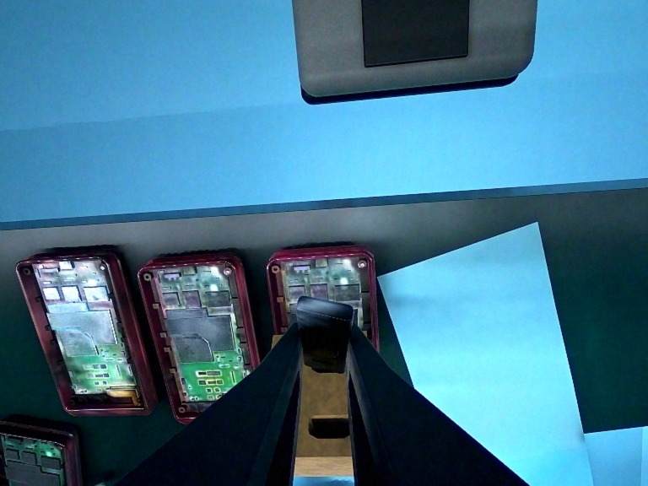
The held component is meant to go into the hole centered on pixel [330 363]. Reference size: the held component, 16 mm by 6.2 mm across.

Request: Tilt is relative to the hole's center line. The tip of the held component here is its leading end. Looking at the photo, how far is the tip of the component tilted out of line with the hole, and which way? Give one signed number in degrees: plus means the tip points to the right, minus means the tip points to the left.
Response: -5°

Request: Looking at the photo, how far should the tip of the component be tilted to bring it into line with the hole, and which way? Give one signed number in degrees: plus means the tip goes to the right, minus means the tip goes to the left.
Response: 5°

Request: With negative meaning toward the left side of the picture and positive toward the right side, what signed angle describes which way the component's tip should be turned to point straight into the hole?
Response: +5°

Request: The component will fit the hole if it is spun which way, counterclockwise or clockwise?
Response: counterclockwise

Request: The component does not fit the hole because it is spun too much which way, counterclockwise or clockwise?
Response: clockwise

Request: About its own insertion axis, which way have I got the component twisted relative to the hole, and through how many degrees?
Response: Clockwise, through 12 degrees.

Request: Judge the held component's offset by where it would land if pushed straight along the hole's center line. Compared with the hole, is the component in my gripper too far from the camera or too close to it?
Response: It's too close to the camera.

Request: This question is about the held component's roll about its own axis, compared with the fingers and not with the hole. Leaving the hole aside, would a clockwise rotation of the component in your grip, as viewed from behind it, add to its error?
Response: Yes

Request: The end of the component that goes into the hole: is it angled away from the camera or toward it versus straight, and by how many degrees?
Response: Away from the camera, 7°

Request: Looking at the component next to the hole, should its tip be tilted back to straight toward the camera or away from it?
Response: Its tip should be tilted back toward the camera.
